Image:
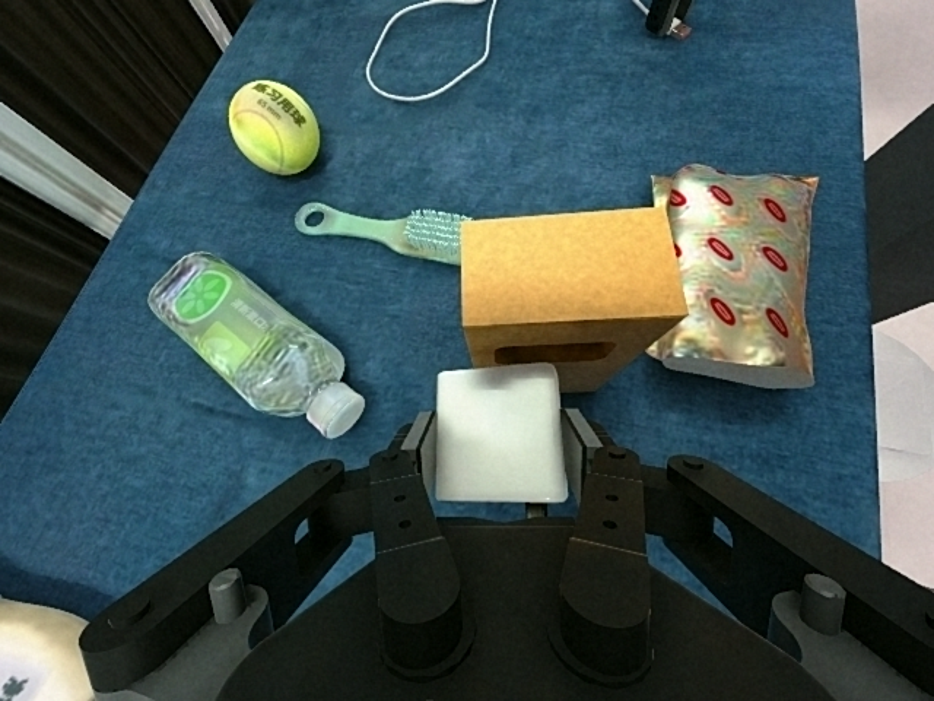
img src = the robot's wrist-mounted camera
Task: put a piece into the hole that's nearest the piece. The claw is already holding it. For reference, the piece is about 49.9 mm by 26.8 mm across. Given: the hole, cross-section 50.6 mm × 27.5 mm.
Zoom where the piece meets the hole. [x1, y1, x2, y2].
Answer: [340, 210, 740, 610]
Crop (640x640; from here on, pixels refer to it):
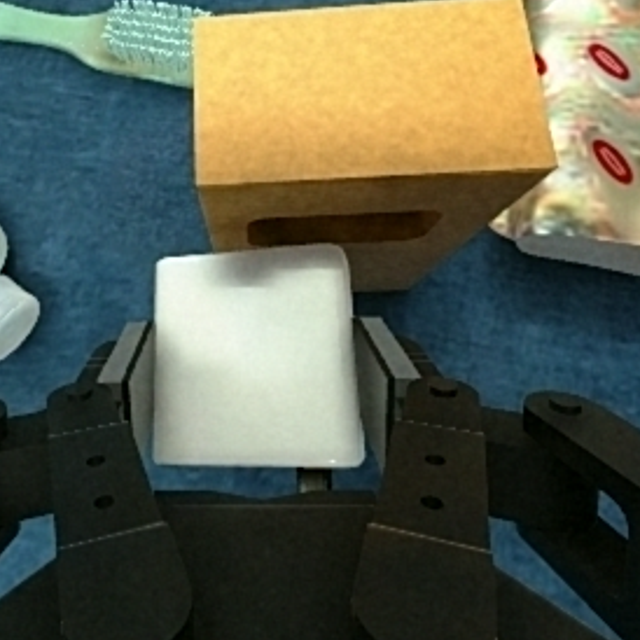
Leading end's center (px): (252, 261)
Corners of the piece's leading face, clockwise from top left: (148, 258), (340, 240), (350, 265), (183, 278)
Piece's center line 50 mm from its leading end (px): (259, 458)
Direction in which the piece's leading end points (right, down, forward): [-0.01, -0.95, 0.30]
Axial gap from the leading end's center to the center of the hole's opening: 8.0 mm
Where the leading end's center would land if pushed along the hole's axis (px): (251, 233)
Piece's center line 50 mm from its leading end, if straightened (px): (261, 458)

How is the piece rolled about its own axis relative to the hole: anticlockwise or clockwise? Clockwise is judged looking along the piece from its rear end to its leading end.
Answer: Anticlockwise

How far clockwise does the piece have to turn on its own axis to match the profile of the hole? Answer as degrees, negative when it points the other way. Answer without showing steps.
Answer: 13

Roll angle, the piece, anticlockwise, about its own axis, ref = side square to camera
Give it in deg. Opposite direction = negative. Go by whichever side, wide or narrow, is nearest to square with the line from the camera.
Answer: 13

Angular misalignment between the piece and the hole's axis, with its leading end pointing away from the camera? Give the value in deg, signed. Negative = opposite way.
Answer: 0

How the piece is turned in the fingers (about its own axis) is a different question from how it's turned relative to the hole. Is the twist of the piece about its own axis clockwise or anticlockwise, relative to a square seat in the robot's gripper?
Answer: Anticlockwise

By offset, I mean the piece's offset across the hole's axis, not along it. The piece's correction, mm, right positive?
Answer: 24.0 mm

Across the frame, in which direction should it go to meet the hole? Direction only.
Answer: right
